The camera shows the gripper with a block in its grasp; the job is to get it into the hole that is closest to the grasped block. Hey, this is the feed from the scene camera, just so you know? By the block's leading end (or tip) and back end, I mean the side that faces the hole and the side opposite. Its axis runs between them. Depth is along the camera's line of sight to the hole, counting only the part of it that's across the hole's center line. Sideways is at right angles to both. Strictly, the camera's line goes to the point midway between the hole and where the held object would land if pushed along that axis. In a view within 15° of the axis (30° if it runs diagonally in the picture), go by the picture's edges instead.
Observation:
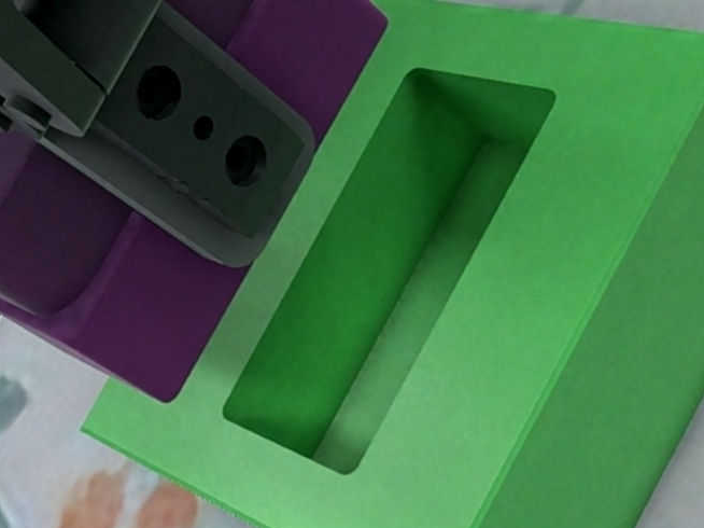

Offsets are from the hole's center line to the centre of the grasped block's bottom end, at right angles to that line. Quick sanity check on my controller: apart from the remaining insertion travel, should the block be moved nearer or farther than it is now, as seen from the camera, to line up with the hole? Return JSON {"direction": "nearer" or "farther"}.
{"direction": "nearer"}
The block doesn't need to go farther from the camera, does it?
No, it doesn't.
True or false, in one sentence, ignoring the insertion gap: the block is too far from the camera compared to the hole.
True, it is too far from the camera.
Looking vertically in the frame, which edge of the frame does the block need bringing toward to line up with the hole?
The top edge
